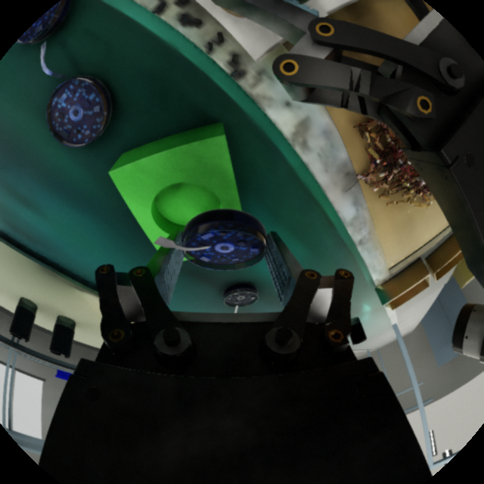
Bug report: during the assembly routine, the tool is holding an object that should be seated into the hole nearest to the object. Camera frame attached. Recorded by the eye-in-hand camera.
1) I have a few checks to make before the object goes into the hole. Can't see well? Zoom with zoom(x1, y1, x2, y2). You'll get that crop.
zoom(90, 110, 360, 380)
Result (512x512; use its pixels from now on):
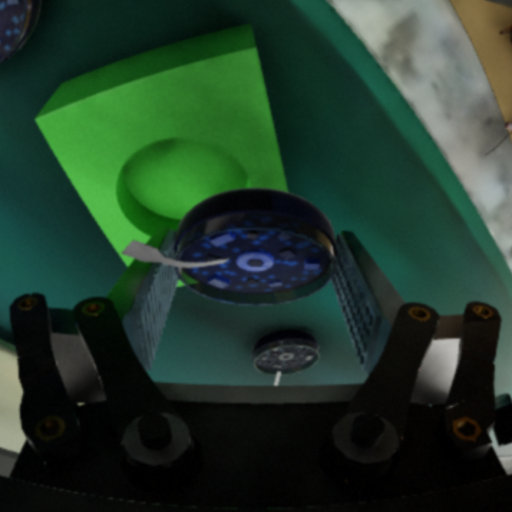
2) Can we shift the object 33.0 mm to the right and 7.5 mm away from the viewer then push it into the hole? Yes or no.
No. That move goes the wrong way. Swing the object's tail end 4° to the right and 12° toward the viewer, pivoting on its leading end. Move the object 33.0 mm to the left and 7.5 mm away from the viewer. Then push it straight in.
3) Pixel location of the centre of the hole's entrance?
[183, 196]
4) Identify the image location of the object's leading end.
[255, 230]
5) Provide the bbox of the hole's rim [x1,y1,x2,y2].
[116, 138, 251, 243]
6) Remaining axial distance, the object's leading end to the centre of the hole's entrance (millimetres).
32.3 mm
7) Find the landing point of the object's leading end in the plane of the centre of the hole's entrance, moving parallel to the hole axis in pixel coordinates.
[250, 184]
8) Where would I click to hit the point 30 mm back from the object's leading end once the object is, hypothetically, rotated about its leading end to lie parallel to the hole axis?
[261, 287]
